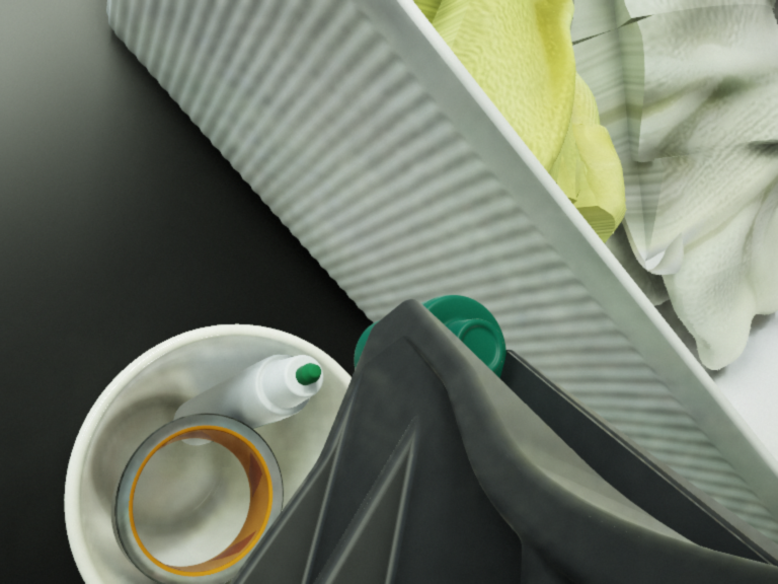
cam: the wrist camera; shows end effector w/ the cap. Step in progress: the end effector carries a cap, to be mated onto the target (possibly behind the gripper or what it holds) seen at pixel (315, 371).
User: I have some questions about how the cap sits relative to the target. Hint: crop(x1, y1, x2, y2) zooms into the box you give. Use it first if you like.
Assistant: crop(220, 250, 450, 480)
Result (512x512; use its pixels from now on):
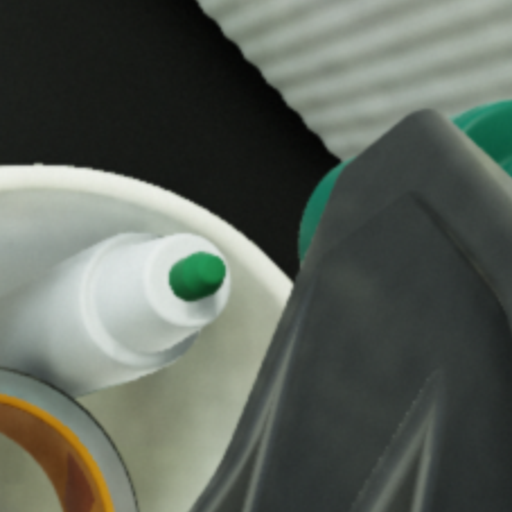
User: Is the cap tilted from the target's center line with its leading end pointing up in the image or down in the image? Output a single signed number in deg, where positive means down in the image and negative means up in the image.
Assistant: +1
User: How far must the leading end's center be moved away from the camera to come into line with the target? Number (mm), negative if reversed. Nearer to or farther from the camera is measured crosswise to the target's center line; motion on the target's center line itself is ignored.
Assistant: +1.7
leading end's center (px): [383, 248]
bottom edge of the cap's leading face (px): [401, 346]
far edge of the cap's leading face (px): [466, 234]
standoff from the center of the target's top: 43.4 mm
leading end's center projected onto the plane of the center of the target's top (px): [200, 279]
